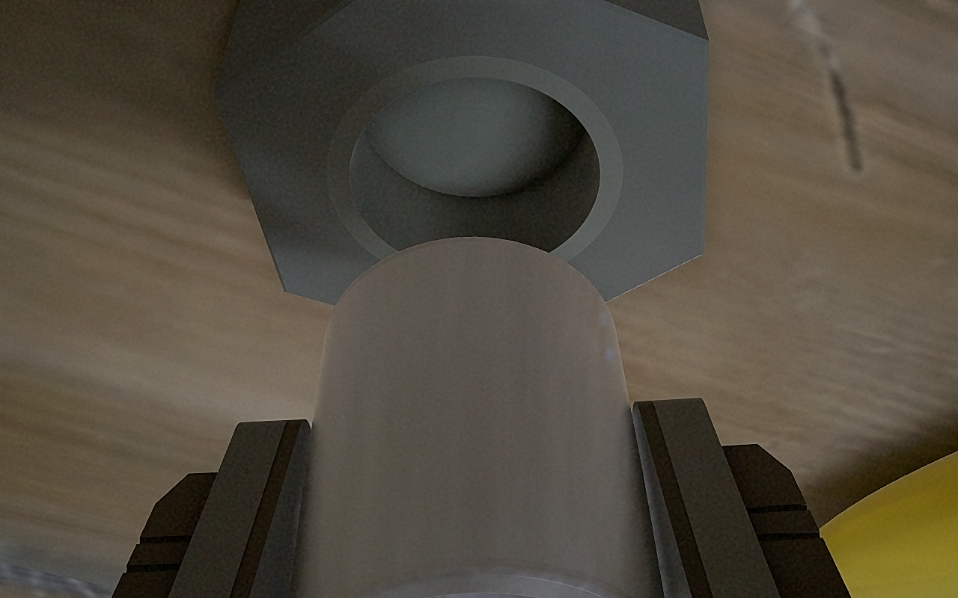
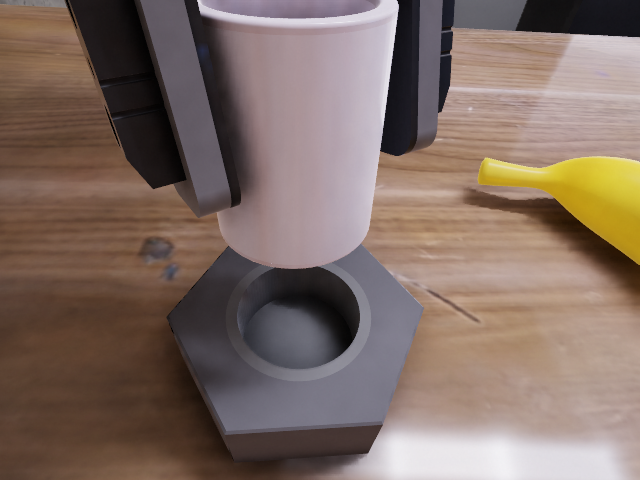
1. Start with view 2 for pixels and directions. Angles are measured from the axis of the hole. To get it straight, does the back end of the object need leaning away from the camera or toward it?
Toward the camera
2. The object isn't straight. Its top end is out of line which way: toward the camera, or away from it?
away
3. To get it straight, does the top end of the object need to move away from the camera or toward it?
Toward
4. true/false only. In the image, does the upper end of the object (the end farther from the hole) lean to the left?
true
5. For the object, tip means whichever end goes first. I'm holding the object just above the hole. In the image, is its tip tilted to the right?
Yes
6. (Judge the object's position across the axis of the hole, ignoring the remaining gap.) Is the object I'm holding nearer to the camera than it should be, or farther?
It's farther than it should be.
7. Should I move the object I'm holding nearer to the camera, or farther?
I should move it nearer.
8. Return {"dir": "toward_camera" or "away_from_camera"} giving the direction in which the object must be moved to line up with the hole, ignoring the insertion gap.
{"dir": "toward_camera"}
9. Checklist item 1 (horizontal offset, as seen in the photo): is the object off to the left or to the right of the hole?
Left
